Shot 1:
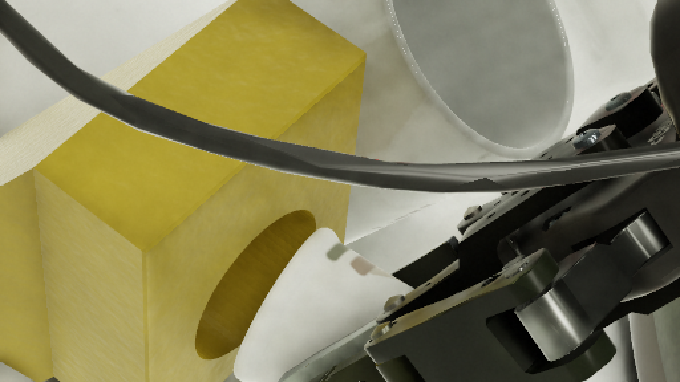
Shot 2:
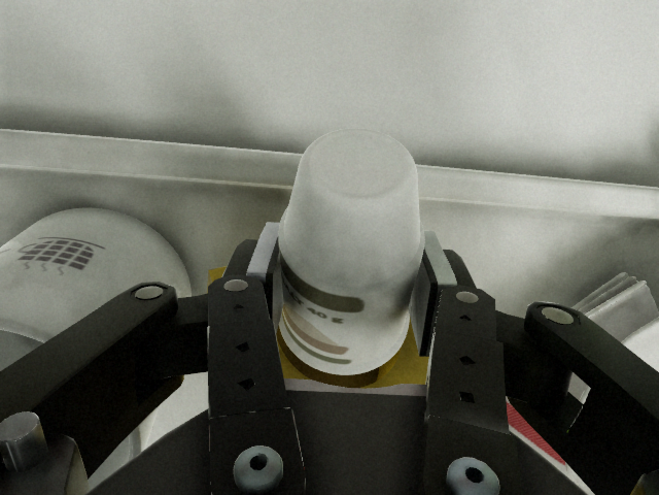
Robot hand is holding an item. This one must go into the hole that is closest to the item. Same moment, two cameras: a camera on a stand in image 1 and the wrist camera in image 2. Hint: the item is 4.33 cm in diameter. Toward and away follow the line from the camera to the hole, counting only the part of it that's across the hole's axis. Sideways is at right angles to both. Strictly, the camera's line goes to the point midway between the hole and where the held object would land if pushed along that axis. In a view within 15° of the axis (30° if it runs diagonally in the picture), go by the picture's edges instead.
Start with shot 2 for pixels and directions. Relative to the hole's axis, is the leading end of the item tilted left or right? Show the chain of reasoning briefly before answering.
Leading end at (343, 314)
50 mm back along its center line: (353, 217)
If it were straight, that would be at (392, 225)
The difference has a component of 37.9 px left
At about 3.92 px/mm, that's 37.9 / 3.92 = 9.7 mm
Its back end leans asin(9.7 / 50) = 11° that way, so its leading end points right
Final answer: right

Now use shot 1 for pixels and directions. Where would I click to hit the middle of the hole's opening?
(256, 285)

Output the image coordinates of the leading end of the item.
(279, 301)

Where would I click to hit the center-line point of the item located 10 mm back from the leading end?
(314, 322)

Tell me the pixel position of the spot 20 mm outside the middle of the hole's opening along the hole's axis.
(318, 331)

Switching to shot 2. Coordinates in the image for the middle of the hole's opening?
(340, 324)

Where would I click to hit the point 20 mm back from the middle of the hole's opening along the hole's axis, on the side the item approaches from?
(355, 296)

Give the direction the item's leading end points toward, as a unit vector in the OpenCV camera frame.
[-0.03, 0.60, 0.80]

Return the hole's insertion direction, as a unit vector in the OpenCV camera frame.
[-0.23, 0.56, 0.80]

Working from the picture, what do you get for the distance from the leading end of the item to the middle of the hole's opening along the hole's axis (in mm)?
7.2

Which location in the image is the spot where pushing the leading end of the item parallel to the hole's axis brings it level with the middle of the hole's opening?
(338, 324)

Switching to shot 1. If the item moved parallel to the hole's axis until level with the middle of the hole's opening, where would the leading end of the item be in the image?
(258, 284)

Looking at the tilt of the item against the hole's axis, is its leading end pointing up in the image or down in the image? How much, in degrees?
6 deg down

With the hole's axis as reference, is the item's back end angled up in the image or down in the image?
up

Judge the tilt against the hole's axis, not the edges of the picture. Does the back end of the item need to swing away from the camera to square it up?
No

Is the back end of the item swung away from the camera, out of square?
Yes
